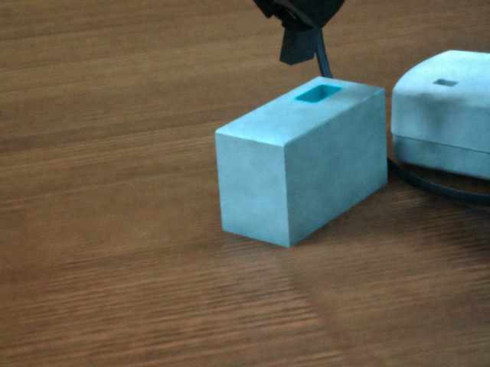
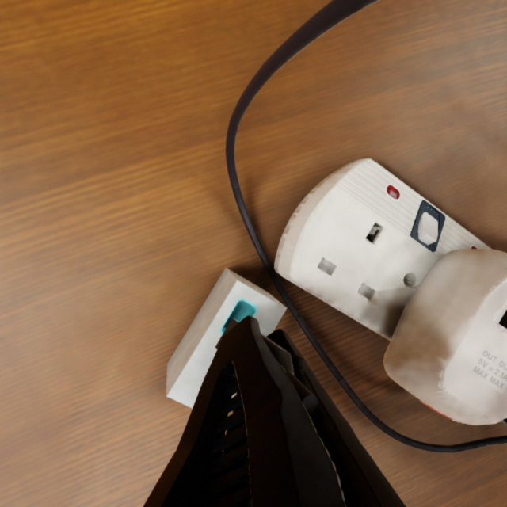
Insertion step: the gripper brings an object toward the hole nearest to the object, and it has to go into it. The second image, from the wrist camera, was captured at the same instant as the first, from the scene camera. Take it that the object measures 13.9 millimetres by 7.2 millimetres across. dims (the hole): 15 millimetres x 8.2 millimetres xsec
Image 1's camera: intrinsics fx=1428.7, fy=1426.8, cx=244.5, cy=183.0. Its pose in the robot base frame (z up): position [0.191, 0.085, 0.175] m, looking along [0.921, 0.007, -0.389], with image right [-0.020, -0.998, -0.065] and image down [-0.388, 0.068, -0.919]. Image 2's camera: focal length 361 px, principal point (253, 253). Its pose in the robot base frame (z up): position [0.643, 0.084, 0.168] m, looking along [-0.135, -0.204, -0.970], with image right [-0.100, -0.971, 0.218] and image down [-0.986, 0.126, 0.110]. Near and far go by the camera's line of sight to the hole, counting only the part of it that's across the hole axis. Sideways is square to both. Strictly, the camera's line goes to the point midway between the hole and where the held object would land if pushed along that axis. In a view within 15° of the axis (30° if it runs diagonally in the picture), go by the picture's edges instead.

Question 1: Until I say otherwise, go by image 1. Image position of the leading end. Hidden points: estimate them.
(296, 59)
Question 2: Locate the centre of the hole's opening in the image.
(318, 93)
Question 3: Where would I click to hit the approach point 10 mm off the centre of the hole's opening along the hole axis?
(316, 62)
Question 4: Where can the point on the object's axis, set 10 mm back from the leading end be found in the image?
(302, 27)
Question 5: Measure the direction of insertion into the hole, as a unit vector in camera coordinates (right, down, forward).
[0.07, 0.92, 0.39]
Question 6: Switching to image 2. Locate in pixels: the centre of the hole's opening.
(238, 320)
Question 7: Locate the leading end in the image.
(228, 335)
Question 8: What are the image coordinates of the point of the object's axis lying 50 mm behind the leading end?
(306, 401)
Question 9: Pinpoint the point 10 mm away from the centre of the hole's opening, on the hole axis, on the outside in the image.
(243, 328)
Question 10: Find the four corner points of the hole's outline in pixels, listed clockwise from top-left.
(240, 298), (257, 308), (237, 341), (220, 331)
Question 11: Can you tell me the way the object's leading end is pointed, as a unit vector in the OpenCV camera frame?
[-0.43, -0.11, 0.90]
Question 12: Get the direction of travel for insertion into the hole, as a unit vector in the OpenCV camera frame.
[-0.22, -0.11, 0.97]
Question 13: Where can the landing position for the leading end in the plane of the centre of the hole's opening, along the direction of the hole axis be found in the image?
(224, 325)
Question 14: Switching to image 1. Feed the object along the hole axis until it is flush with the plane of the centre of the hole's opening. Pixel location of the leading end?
(298, 96)
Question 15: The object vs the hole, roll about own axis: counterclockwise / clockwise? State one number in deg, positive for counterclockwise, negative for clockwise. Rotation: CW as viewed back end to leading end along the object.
-2
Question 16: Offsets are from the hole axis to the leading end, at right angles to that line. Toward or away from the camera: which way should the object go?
Away from the camera
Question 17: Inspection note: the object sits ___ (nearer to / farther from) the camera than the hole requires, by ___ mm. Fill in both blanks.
Nearer to, 1.3 mm
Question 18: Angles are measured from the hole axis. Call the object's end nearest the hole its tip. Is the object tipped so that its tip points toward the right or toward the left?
Its tip points toward the left.
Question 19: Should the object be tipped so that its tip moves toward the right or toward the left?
Its tip should move toward the right.
